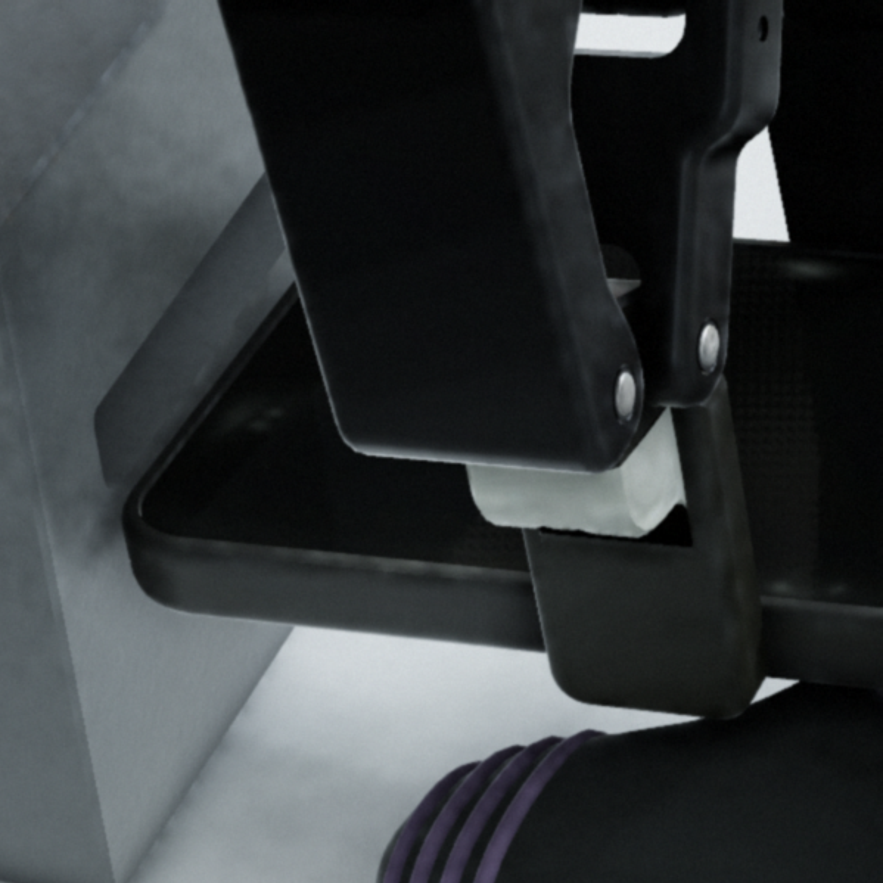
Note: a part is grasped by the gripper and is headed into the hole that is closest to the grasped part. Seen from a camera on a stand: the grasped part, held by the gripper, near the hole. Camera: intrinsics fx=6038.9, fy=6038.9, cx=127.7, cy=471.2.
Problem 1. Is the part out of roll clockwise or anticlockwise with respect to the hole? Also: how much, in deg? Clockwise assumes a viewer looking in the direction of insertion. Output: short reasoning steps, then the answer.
Across its leading end, its midline runs from [220, 365] to [237, 438]
Matched to the hole, that would run from [219, 367] to [238, 437]
So it's rolled about 4° clockwise
=> 4 deg clockwise
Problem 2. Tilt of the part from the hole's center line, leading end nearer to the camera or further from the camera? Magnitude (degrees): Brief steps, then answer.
If it were straight, the part would be seen about 66° from end-on
It's seen about 63° from end-on
Its rear end leans 66 - 63 = 3° nearer to the camera, so its leading end points further from the camera
=> 3 deg further
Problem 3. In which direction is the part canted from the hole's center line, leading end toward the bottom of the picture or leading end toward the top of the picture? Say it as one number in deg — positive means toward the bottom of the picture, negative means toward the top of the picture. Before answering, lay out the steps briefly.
Leading end at [229, 402]
50 mm back along its center line: [651, 440]
If it were straight, that would be at [655, 479]
The difference has a component of 38.2 px toward the top of the picture
At about 9.48 px/mm, that's 38.2 / 9.48 = 4.0 mm
Its rear end leans asin(4.0 / 50) = 5° that way, so its leading end points toward the bottom of the picture
=> 5
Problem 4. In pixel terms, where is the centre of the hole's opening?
[236, 265]
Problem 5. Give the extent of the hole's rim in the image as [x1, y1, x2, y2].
[91, 42, 368, 502]
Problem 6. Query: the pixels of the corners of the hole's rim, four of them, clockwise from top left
[356, 42], [368, 128], [107, 502], [91, 414]
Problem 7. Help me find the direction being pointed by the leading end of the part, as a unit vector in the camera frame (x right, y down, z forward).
[-0.88, -0.08, 0.46]
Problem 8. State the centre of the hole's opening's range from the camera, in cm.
66.0 cm
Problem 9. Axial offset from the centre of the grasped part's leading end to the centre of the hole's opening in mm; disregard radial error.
1.9 mm
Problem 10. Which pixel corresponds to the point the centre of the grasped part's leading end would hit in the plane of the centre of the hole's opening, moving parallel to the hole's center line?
[213, 399]
